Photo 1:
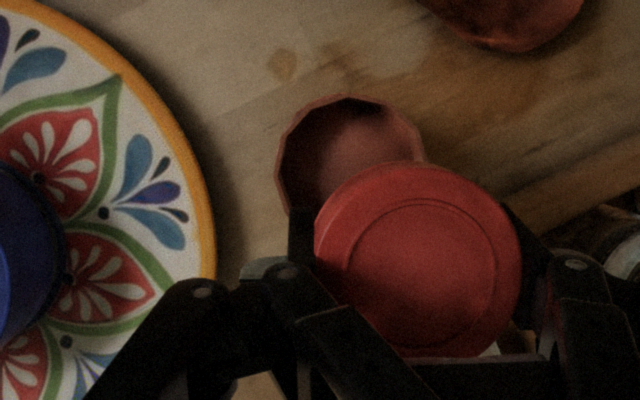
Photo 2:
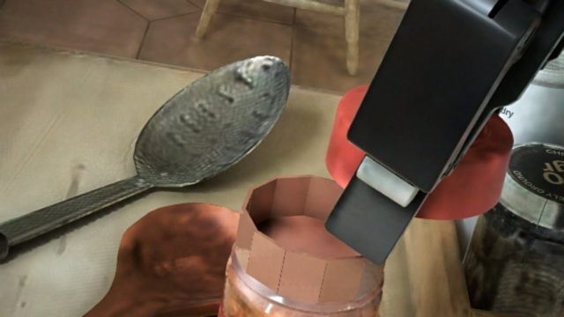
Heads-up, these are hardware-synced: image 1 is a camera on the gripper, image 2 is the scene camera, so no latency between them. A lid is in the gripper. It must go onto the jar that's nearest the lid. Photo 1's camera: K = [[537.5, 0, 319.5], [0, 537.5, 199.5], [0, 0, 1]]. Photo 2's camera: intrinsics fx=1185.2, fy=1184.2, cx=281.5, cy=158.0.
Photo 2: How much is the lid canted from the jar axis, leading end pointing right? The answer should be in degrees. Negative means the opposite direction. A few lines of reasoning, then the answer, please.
Leading end at x=413, y=173
10 mm back along its center line: x=419, y=145
If it were straight, that would be at x=419, y=146
The difference has a component of 0.5 px left
At about 3.23 px/mm, that's 0.5 / 3.23 = 0.2 mm
Its back end leans asin(0.2 / 10) = 1° that way, so its leading end points right
Final answer: 1
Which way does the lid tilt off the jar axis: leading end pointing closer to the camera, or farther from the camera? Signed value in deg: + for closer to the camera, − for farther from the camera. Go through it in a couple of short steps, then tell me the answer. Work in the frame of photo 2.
If it were straight, the lid would be seen about 61° from end-on
It's seen about 63° from end-on
Its back end leans 63 - 61 = 2° farther from the camera, so its leading end points closer to the camera
Final answer: 2
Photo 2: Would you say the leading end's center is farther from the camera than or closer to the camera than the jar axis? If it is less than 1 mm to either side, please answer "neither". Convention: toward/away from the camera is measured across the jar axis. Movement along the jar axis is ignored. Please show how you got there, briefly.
Leading end at x=413, y=173, jar at x=318, y=215
Gap along the axis ≈ 19.4 mm
Pushed straight on, it lands at x=400, y=224
Its miss has a component of 10.0 px farther from the camera
Scale that way ≈ 1.63 px/mm
Offset = 10.0 / 1.63 = 6.1 mm
Final answer: farther
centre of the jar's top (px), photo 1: x=351, y=172
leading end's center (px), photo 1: x=404, y=257
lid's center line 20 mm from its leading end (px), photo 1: x=419, y=275
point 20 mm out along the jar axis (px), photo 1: x=357, y=179
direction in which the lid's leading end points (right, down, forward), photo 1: [-0.04, -0.12, 0.99]
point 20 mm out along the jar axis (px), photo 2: x=329, y=162
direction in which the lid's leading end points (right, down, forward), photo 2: [-0.15, 0.87, 0.47]
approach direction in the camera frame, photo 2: [-0.16, 0.86, 0.49]
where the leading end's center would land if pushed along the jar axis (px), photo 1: x=393, y=242
